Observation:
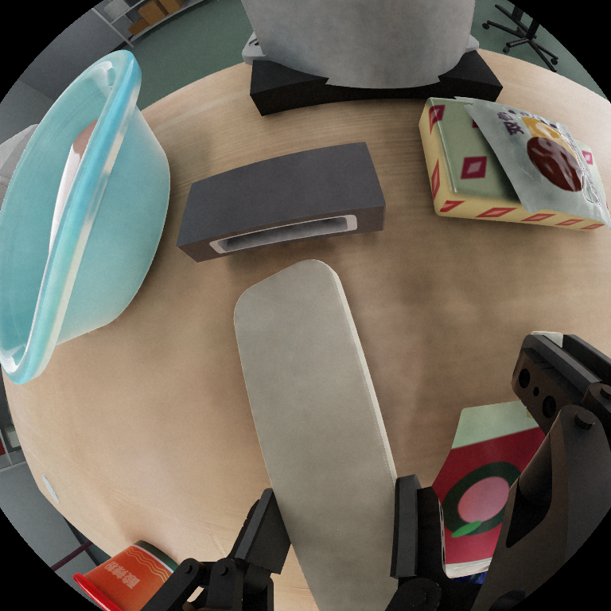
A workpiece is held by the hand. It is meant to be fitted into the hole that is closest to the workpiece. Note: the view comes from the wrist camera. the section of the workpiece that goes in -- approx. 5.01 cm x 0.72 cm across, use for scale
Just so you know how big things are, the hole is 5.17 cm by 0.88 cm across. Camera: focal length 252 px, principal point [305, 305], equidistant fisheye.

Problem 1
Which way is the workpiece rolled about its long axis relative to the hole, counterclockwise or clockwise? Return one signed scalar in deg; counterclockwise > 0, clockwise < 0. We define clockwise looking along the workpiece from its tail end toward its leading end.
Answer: 16
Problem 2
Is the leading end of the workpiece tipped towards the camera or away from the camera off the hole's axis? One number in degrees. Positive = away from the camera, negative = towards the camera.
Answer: 3
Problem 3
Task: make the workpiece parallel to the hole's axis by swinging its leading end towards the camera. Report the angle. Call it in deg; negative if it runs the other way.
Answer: 3
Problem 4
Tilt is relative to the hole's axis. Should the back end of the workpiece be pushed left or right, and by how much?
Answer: Left, 11°
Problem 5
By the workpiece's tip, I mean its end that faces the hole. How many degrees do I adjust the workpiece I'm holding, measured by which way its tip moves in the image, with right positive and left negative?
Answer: 11°
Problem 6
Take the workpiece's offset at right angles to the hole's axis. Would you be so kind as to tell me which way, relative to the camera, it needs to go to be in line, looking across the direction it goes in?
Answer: Toward the camera
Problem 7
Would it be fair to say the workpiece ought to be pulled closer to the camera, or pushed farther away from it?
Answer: pulled
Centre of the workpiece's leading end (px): [276, 276]
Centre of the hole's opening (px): [279, 234]
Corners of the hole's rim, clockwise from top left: [215, 241], [346, 216], [348, 230], [225, 251]
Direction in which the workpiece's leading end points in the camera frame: [-0.25, -0.91, 0.34]
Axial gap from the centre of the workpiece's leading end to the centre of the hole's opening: 9.9 mm
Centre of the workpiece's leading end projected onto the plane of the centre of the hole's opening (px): [276, 256]
